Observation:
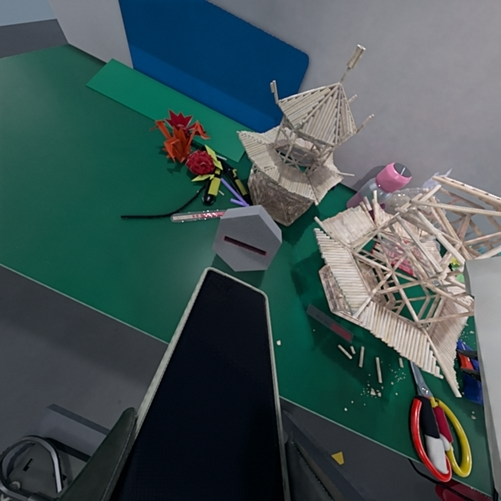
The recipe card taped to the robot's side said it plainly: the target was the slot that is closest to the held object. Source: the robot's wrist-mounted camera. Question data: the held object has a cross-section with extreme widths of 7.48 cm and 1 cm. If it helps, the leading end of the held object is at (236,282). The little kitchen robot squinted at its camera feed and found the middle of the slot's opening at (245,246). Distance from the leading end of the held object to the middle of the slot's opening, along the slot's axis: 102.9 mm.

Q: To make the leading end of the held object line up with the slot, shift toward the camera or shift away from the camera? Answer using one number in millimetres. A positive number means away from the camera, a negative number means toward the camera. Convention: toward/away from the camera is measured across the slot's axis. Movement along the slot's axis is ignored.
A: 17

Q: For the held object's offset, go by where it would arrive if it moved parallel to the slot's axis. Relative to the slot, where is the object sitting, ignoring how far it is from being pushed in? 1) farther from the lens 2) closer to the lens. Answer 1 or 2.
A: 2

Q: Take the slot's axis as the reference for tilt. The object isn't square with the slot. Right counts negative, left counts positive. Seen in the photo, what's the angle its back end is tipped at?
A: -5°

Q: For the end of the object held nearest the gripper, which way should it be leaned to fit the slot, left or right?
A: left

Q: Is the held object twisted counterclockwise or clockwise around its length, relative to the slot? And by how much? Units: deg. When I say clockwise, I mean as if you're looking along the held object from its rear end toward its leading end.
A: clockwise, 10°

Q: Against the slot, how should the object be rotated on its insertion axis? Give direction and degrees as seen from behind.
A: Anticlockwise 10°

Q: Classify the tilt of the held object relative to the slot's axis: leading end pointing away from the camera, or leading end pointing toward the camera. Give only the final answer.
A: away

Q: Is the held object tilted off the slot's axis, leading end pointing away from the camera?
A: yes

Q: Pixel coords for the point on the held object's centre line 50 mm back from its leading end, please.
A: (231,320)

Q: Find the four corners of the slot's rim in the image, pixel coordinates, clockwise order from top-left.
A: (224,235), (267,251), (264,256), (223,240)

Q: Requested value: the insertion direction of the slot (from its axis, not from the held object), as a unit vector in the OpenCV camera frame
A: [0.13, -0.53, 0.84]

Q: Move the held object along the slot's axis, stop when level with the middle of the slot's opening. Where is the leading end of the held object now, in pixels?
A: (249,238)
